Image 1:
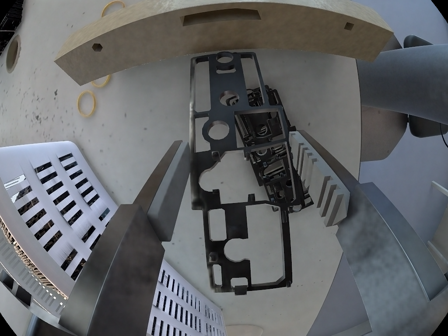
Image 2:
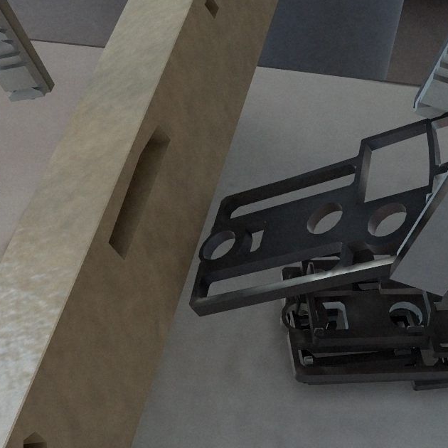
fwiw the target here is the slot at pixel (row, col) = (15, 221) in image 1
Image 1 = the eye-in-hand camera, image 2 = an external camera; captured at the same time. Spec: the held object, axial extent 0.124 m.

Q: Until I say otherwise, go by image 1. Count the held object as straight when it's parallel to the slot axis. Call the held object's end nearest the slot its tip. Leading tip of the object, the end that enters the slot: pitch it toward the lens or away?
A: Toward the lens
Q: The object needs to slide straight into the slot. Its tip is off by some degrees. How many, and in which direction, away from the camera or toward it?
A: 2 degrees, away from the camera.
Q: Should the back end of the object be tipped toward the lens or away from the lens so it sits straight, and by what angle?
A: Away from the lens, 2°
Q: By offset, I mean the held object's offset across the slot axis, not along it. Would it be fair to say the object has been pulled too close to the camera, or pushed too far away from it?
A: pushed
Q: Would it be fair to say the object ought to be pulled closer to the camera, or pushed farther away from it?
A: pulled
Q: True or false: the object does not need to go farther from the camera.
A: True
